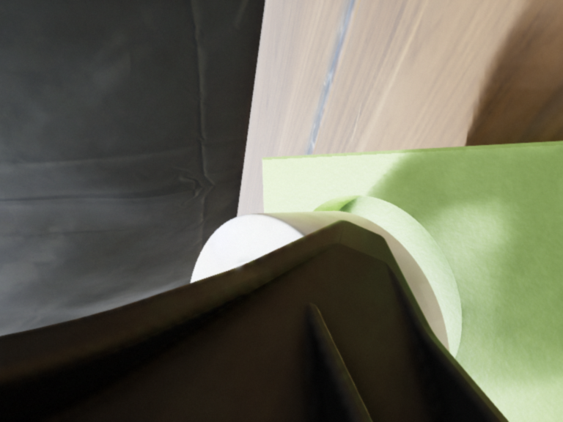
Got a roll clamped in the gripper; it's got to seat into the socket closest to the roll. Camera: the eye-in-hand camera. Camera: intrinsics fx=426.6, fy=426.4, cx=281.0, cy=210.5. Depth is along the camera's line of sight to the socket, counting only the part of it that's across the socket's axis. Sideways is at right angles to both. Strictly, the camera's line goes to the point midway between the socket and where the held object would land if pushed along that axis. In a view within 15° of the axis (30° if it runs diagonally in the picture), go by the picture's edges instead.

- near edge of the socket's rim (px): (446, 258)
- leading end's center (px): (335, 330)

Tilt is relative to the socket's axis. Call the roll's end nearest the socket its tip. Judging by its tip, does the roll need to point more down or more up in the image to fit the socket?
up

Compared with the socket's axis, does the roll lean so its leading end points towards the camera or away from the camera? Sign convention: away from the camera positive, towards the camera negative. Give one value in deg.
0
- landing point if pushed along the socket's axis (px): (381, 309)

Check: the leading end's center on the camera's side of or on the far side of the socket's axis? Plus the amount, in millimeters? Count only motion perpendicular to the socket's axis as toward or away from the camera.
camera's side, 6.1 mm
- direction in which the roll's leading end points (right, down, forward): [0.75, -0.02, 0.66]

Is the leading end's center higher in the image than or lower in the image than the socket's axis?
lower

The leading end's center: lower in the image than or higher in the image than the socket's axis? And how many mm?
lower, 6.1 mm
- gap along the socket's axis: 22.7 mm
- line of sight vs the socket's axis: 39 degrees
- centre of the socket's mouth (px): (359, 297)
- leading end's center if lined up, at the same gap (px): (312, 315)
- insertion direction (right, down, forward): [0.72, -0.09, 0.69]
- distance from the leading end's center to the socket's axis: 8.6 mm
